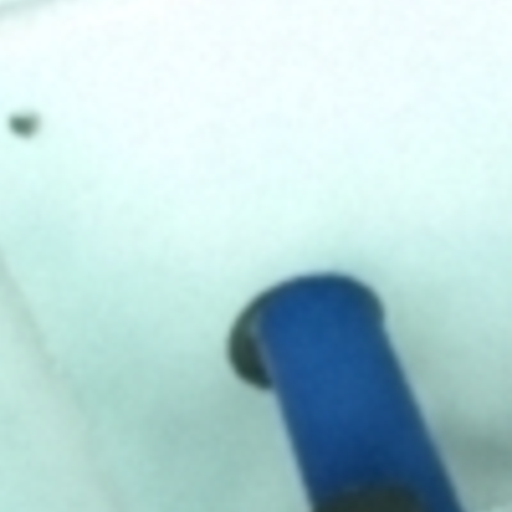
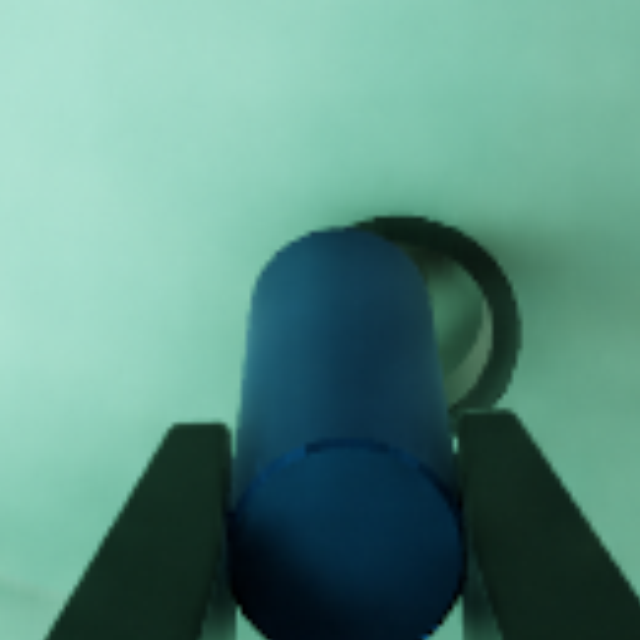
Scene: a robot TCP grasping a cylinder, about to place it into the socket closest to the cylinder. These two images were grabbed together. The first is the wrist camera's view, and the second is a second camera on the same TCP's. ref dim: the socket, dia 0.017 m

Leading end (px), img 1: (314,318)
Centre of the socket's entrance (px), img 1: (306,335)
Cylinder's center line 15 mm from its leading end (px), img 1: (344,398)
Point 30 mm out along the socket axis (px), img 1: (370,504)
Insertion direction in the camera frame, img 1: [-0.27, -0.66, 0.70]
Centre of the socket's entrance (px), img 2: (397,335)
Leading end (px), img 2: (340,314)
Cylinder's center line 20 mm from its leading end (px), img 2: (342,396)
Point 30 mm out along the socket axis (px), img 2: (418,464)
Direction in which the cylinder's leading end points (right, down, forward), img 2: [-0.01, -0.16, 0.99]
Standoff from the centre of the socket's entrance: 3.1 mm
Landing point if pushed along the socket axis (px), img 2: (339,303)
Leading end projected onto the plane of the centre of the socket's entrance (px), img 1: (308,303)
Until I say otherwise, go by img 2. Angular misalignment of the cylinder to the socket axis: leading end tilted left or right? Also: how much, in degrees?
1 degree right
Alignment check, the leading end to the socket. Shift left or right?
Right
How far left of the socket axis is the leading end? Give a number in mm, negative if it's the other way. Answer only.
4.8
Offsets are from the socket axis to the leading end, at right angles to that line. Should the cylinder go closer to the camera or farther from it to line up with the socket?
Farther
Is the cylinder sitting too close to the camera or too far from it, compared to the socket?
Too close
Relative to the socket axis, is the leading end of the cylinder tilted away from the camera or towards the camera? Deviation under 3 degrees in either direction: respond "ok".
ok
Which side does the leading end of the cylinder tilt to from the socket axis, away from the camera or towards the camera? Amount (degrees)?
0 degrees
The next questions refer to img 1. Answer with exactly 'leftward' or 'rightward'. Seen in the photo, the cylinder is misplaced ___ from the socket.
rightward
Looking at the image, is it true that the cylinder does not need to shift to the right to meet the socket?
Yes
